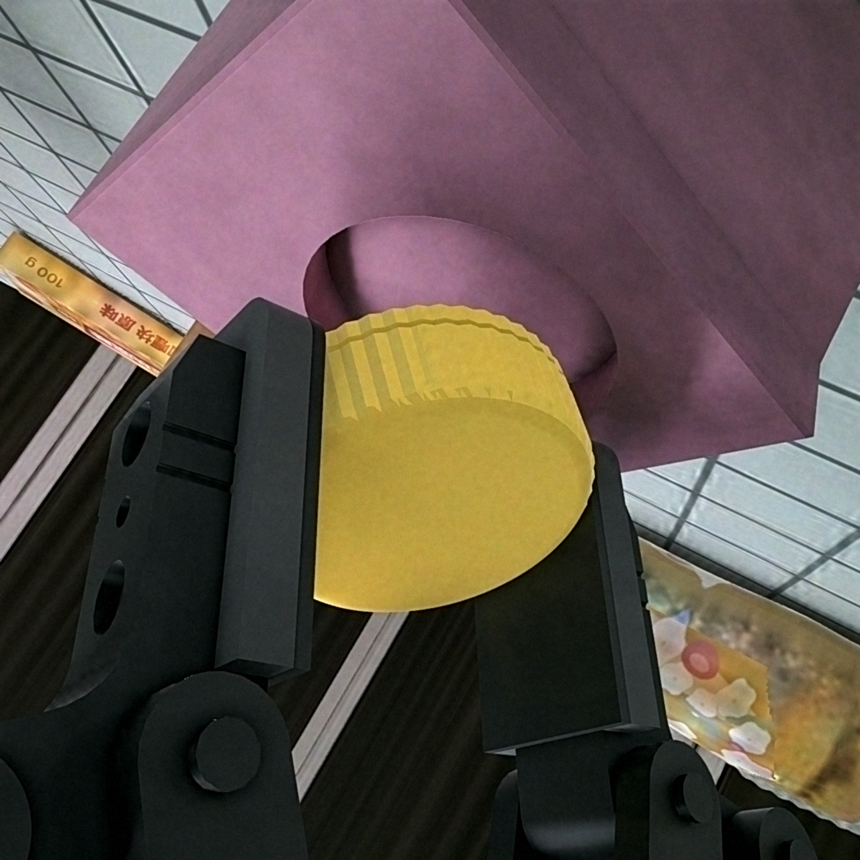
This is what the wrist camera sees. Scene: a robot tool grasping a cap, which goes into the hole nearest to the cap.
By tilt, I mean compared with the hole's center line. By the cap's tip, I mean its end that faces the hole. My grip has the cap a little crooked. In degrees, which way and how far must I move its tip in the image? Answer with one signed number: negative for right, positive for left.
-26°
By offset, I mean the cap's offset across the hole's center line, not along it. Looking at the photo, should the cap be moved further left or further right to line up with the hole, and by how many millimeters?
Further right, 1.2 mm
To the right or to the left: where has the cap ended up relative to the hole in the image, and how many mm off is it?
To the left, 1.2 mm
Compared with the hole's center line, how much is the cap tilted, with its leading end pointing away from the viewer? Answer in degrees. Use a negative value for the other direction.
+19
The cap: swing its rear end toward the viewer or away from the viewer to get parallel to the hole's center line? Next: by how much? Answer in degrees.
Away, 19°
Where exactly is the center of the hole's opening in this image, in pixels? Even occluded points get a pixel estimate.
(455, 340)
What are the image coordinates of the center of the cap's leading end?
(409, 433)
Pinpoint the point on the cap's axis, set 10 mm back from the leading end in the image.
(426, 495)
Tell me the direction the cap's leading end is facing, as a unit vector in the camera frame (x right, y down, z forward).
[-0.21, -0.71, 0.67]
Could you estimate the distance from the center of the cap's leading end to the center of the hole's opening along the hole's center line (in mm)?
15.5 mm
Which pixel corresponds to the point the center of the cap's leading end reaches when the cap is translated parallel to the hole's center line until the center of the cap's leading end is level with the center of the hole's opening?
(446, 337)
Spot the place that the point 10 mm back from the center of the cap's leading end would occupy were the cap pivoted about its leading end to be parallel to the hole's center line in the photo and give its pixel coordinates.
(382, 503)
